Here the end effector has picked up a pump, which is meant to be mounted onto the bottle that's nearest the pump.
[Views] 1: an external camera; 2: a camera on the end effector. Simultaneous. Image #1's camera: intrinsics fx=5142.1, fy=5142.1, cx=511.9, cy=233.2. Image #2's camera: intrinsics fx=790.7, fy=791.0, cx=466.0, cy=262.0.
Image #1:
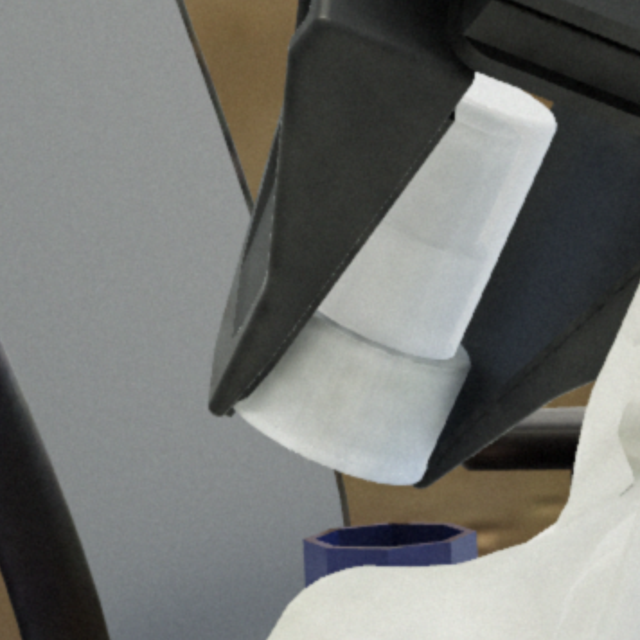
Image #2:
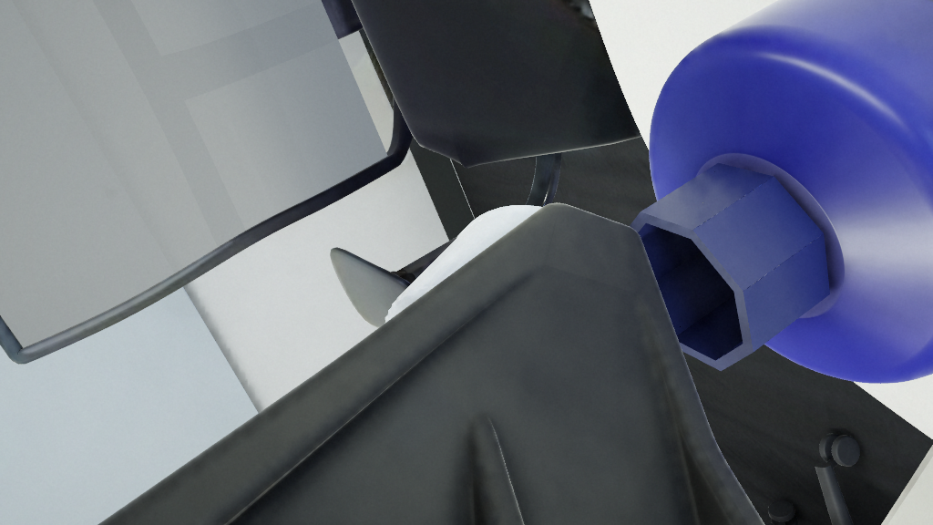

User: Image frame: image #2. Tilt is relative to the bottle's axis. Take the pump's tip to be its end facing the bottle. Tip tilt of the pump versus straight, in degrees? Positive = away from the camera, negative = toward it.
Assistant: +24°

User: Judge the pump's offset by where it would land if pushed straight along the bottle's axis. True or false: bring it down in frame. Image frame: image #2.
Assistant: True

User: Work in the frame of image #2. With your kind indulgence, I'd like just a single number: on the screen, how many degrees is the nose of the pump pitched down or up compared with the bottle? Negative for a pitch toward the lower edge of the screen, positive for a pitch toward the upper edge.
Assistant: +15°

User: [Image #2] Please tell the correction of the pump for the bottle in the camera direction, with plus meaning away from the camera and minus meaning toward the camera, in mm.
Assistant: -6.0 mm
